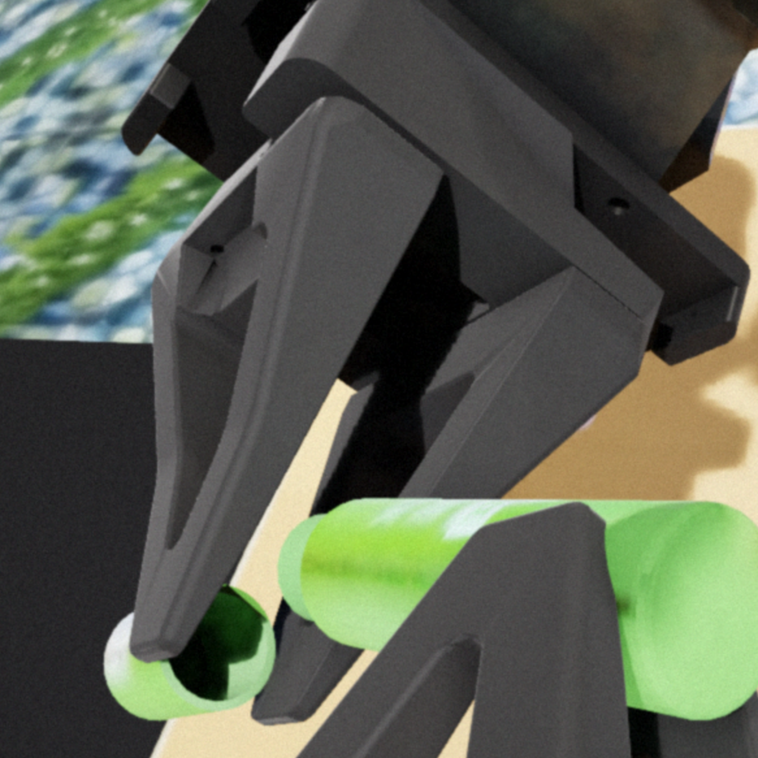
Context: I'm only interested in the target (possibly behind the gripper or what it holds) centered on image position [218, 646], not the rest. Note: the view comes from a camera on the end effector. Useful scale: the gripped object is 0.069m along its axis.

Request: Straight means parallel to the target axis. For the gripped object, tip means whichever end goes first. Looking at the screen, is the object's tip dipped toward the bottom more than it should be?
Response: No

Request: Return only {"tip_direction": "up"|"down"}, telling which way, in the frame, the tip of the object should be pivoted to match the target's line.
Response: {"tip_direction": "down"}

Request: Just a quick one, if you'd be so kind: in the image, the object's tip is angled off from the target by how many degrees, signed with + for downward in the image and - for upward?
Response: -12.2°

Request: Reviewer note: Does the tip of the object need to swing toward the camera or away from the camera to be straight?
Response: The tip needs to swing 2.9° toward the camera.

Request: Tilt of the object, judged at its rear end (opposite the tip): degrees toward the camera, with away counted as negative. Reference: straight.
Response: 2.9°

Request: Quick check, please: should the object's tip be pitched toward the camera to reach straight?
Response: Yes

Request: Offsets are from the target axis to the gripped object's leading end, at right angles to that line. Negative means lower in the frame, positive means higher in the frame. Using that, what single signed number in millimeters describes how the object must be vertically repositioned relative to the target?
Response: -6.1 mm

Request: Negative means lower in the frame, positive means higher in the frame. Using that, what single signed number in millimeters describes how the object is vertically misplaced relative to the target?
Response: +6.1 mm

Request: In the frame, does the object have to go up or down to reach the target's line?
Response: It has to go down in the frame.

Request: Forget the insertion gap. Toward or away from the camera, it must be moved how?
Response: Toward the camera
